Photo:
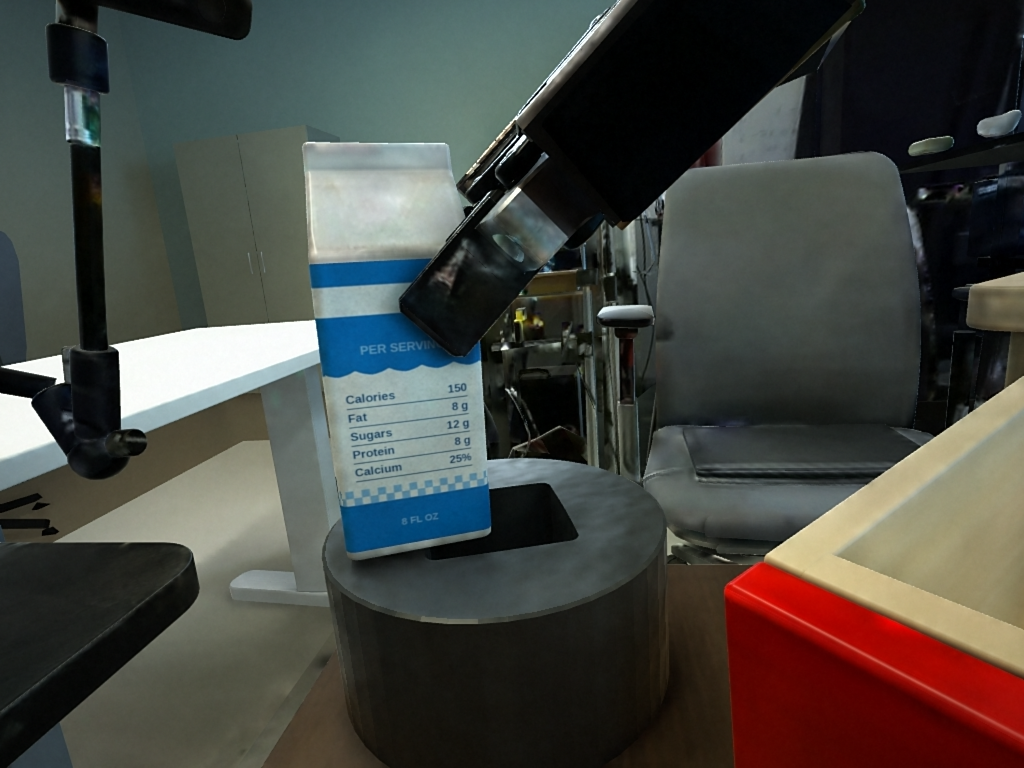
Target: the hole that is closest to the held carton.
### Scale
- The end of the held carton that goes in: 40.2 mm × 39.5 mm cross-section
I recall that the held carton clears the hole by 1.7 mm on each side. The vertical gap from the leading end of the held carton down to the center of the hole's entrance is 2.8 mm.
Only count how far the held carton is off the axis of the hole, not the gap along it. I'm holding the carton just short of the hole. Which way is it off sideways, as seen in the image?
Left.
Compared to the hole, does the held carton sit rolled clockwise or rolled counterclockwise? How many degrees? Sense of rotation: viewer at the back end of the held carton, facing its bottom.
Counterclockwise, 7.8°
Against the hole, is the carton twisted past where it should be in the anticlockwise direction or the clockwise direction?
anticlockwise
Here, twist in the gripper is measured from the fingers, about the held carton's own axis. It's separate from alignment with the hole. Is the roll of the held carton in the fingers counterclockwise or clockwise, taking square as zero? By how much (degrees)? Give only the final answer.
Counterclockwise, 3.7°
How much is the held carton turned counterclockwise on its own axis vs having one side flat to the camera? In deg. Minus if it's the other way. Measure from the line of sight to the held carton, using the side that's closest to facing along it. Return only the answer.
4.5
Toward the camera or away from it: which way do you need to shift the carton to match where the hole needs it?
Away
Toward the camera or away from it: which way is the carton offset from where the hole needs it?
Toward
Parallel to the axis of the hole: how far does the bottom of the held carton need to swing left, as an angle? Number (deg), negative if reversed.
-1.3
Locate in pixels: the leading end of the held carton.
[414, 520]
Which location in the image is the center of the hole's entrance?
[494, 516]
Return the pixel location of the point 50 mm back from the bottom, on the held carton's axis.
[398, 355]
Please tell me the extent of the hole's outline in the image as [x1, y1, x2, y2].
[423, 481, 582, 562]
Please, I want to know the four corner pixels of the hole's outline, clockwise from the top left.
[423, 497], [549, 481], [582, 539], [423, 562]
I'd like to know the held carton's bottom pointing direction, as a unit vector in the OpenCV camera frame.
[0.05, 0.97, 0.22]
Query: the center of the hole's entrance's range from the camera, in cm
17.9 cm
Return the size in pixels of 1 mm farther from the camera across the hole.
1.5
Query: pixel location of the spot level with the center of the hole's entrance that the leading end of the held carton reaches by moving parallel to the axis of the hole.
[415, 528]
